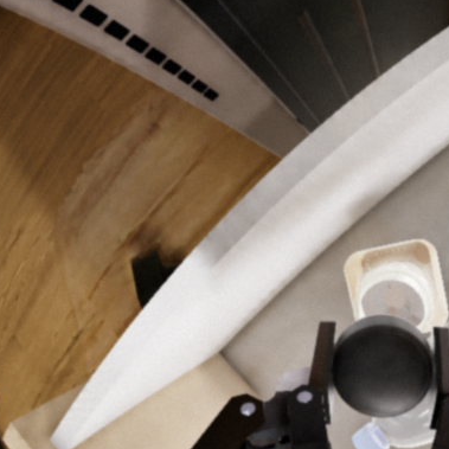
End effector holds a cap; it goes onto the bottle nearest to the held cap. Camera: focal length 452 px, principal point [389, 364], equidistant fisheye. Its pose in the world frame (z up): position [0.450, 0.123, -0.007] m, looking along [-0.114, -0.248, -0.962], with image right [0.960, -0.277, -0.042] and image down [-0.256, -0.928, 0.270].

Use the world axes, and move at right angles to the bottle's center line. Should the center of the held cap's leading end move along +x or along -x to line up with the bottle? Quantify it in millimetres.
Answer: +x, 6.7 mm
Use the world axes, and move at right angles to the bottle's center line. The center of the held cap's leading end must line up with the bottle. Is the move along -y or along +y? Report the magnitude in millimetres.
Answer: +y, 13.5 mm
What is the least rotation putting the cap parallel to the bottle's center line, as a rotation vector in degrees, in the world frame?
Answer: [-6, -1, 0]
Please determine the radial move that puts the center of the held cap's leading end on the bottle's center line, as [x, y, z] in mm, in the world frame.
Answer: [6.7, 13.5, 0.0]
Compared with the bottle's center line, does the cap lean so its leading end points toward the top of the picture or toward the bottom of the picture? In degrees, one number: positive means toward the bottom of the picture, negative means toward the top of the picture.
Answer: -6
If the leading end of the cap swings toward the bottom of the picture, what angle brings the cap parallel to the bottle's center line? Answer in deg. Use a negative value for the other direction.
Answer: +6
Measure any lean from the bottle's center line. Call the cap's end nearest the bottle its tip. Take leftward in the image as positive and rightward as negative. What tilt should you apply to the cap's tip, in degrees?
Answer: -3°
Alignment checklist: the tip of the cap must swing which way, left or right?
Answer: right
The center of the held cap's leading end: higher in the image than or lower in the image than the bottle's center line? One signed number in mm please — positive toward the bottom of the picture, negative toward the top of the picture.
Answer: +14.8
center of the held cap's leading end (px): [382, 360]
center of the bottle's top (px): [391, 313]
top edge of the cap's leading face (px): [382, 312]
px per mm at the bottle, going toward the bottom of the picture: 2.1
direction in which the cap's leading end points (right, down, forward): [-0.01, -0.37, 0.93]
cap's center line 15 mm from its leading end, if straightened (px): [380, 370]
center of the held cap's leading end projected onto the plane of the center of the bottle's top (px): [385, 344]
